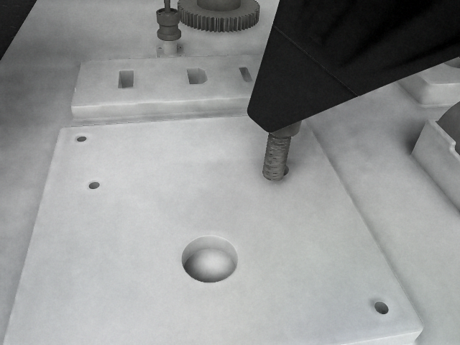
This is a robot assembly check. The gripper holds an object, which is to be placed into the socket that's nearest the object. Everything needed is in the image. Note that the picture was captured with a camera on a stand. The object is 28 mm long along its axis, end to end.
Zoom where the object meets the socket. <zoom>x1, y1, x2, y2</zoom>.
<zoom>220, 110, 340, 230</zoom>
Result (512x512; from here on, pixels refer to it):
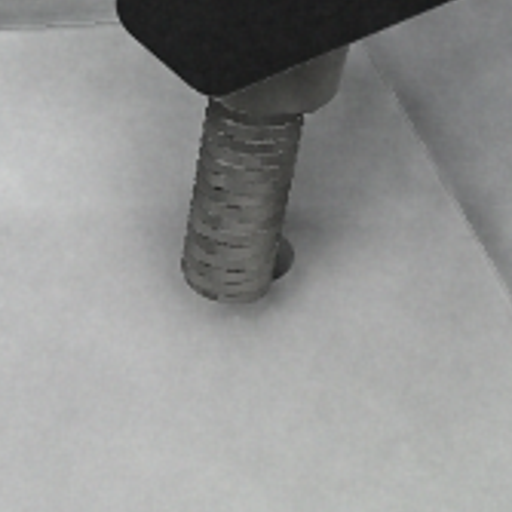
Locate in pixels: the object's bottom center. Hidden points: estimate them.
[225, 276]
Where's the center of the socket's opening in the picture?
[245, 249]
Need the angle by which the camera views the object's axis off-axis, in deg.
55°
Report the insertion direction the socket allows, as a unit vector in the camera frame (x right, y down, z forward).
[-0.04, 0.75, 0.66]
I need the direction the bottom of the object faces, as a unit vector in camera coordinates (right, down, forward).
[-0.08, 0.81, 0.58]
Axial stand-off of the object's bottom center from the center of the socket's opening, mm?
2.2 mm
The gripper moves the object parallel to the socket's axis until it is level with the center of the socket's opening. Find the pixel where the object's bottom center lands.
[222, 295]
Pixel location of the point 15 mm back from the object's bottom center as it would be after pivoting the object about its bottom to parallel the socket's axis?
[246, 142]
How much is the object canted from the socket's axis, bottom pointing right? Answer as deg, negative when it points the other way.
-1
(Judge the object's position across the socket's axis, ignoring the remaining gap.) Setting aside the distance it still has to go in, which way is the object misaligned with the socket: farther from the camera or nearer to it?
Nearer
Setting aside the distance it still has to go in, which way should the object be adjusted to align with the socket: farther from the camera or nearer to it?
Farther
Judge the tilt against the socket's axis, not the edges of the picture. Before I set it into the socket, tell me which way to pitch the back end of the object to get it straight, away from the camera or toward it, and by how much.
Toward the camera by 6°
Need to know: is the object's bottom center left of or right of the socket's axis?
left
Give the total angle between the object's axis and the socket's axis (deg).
6°
